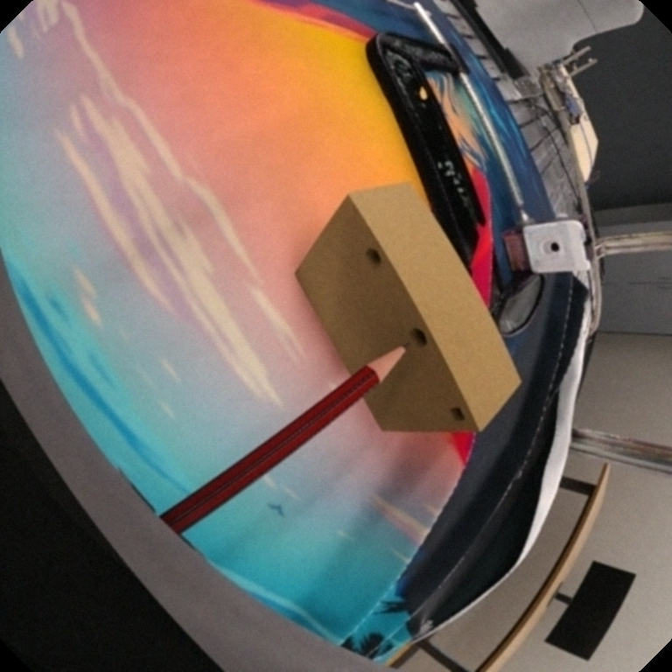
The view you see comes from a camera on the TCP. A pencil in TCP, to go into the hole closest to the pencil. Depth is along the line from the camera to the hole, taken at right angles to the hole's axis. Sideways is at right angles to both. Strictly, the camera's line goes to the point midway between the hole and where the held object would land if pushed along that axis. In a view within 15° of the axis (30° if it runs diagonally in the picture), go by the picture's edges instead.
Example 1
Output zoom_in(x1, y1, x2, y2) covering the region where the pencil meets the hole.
zoom_in(340, 310, 450, 420)
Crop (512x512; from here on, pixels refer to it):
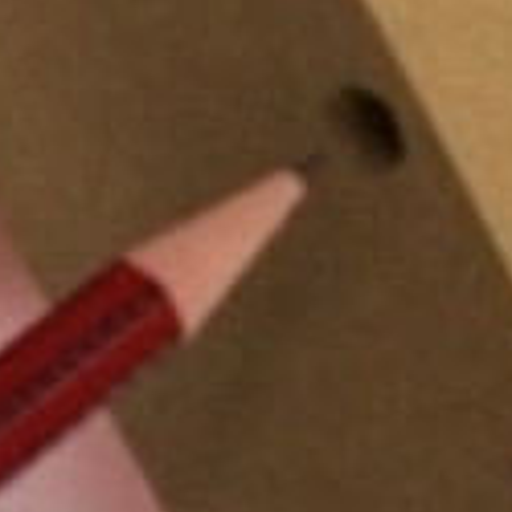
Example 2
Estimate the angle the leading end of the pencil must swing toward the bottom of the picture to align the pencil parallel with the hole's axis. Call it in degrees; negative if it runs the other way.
+5
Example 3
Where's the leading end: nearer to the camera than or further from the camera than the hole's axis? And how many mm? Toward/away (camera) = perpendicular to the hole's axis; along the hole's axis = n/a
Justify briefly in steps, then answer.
Leading end at (327, 152), hole at (363, 130)
Gap along the axis ≈ 5.7 mm
Pushed straight in, it lands at (379, 118)
Its miss has a component of 19.9 px nearer to the camera
Scale that way ≈ 8.86 px/mm
Offset = 19.9 / 8.86 = 2.2 mm
Final answer: nearer, 2.2 mm
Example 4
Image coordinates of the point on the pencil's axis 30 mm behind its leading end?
(17, 406)
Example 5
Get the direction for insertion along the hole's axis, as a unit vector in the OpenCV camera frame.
[0.78, -0.42, 0.46]
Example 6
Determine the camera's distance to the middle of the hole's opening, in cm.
10.8 cm
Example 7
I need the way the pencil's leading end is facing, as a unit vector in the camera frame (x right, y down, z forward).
[0.73, -0.50, 0.46]
